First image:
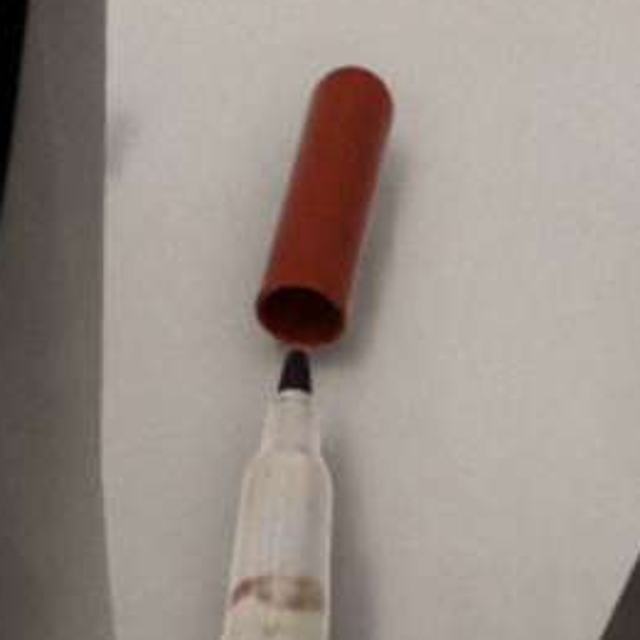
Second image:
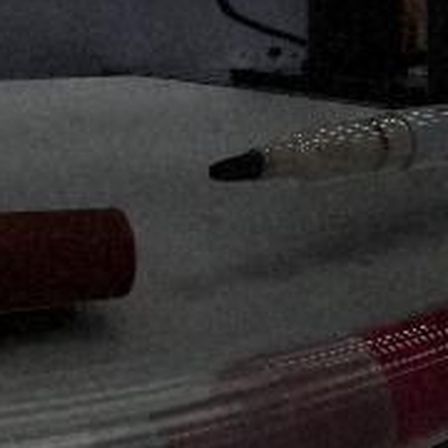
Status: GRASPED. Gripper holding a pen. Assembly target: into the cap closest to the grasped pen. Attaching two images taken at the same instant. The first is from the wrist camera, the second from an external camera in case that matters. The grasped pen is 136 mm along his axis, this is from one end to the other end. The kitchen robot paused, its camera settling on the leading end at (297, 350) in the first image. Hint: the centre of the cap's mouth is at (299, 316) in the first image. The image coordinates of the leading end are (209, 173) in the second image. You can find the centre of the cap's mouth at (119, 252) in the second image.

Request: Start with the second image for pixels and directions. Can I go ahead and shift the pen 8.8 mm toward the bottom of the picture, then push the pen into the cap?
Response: No. Tilt the pen's rear end 5° toward the bottom of the picture and 6° toward the viewer, pivoting on its leading end. Then make that move, and push it straight in.
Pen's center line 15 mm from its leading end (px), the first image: (288, 470)
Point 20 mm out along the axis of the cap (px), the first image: (264, 460)
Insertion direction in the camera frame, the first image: [0.21, -0.57, 0.79]
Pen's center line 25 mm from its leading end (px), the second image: (344, 150)
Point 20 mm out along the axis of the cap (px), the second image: (260, 237)
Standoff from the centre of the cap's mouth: 12.4 mm
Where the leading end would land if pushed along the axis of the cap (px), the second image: (118, 178)
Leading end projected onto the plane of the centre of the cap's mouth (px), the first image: (318, 266)

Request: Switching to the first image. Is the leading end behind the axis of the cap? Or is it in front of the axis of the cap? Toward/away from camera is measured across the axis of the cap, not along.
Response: In front

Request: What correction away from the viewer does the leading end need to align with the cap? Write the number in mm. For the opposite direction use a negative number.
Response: 8.9
